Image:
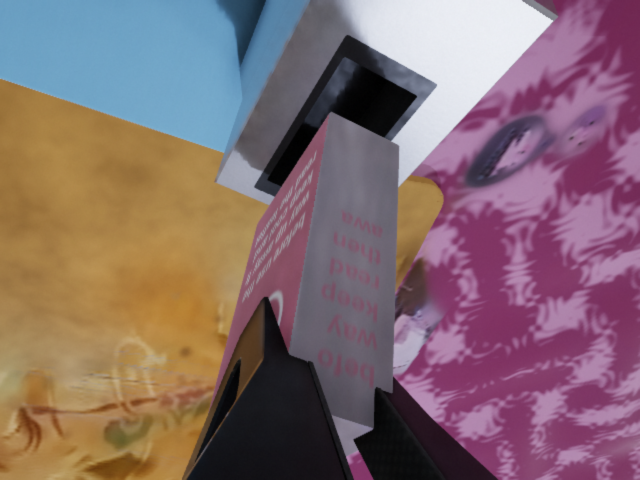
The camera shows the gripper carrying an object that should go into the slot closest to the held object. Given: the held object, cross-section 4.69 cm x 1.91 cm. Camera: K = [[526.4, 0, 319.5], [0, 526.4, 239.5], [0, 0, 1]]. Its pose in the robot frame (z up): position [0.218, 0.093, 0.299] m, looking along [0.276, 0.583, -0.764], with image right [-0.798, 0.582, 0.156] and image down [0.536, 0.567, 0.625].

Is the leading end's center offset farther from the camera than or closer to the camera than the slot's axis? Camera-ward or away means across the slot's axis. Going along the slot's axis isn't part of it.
farther
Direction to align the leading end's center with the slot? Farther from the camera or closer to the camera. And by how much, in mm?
2.3 mm closer
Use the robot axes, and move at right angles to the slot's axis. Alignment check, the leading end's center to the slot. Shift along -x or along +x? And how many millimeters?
2.7 mm -x
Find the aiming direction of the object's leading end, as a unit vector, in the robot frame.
[-0.32, 0.01, -0.95]
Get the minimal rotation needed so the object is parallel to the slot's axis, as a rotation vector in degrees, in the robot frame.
[-1, 0, 0]
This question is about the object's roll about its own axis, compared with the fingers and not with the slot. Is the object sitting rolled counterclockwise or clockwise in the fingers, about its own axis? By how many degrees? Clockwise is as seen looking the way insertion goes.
1 degree counterclockwise
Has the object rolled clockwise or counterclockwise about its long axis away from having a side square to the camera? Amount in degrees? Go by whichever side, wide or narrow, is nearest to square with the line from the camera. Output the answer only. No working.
20 degrees clockwise
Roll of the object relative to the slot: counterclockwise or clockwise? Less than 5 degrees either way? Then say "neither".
neither
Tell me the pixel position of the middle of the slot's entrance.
[334, 142]
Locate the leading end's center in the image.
[321, 188]
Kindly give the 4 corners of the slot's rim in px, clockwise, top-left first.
[344, 56], [417, 96], [327, 206], [266, 180]
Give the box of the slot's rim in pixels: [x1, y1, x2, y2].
[266, 56, 417, 206]
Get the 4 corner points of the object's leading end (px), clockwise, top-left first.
[330, 110], [400, 144], [314, 247], [257, 223]
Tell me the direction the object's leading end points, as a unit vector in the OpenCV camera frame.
[0.12, -0.76, 0.64]
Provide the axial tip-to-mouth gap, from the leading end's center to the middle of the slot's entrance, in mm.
16.8
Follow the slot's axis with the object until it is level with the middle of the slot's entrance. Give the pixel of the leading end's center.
[327, 147]
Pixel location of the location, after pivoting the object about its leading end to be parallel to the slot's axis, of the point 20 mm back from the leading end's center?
[312, 245]
